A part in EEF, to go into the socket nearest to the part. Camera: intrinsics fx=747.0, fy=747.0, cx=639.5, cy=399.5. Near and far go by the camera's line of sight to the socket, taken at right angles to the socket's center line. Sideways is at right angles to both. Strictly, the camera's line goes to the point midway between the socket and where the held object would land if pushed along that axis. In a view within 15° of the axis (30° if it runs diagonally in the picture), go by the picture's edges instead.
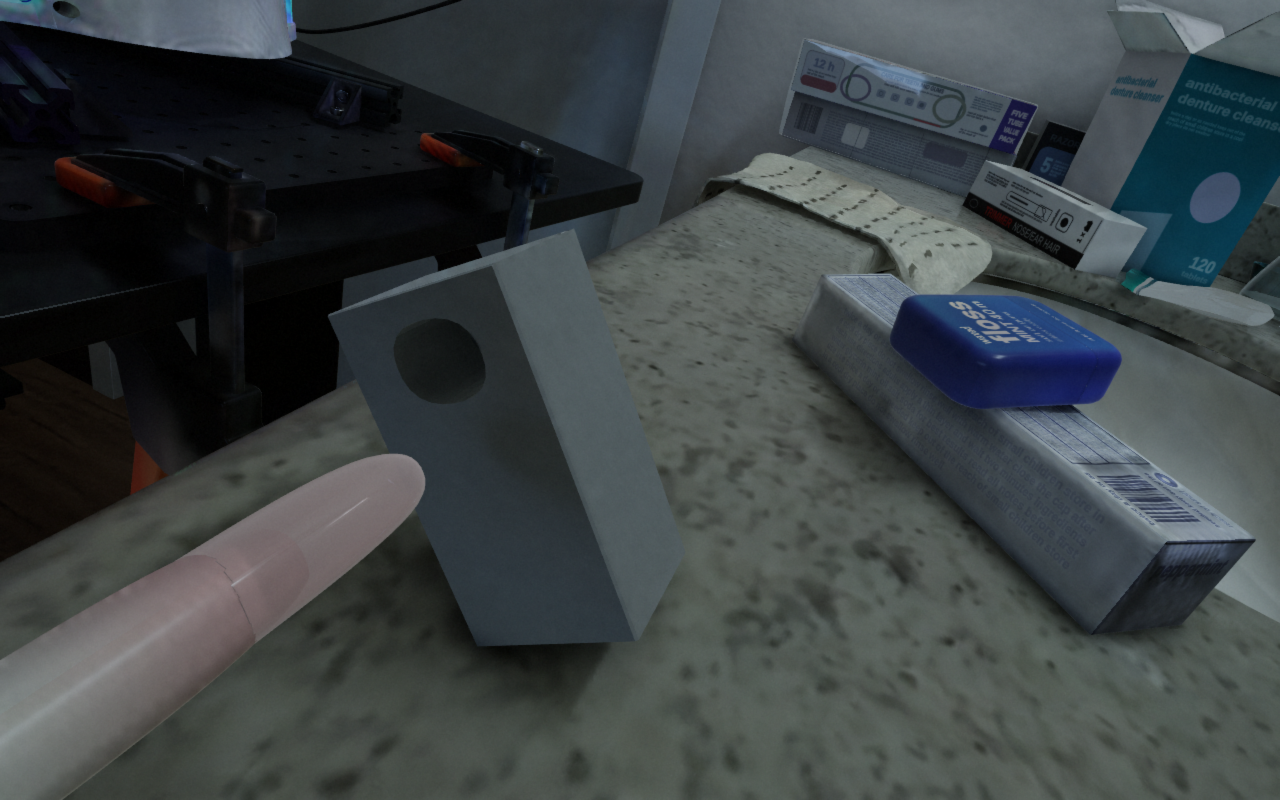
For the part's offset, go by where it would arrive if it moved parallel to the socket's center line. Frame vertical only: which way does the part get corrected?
Toward the top
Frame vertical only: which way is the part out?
Toward the bottom
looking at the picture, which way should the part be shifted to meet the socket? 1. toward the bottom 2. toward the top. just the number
2
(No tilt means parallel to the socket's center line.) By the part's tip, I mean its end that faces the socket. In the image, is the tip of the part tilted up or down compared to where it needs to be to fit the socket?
down
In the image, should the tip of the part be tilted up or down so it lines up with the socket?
up
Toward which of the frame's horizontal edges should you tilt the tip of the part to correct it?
Toward the top edge
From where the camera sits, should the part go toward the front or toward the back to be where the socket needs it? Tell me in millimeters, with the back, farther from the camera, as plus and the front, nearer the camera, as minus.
+1.5 mm
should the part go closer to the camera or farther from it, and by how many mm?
farther from the camera, 1.5 mm
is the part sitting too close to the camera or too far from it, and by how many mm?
too close to the camera, 1.5 mm
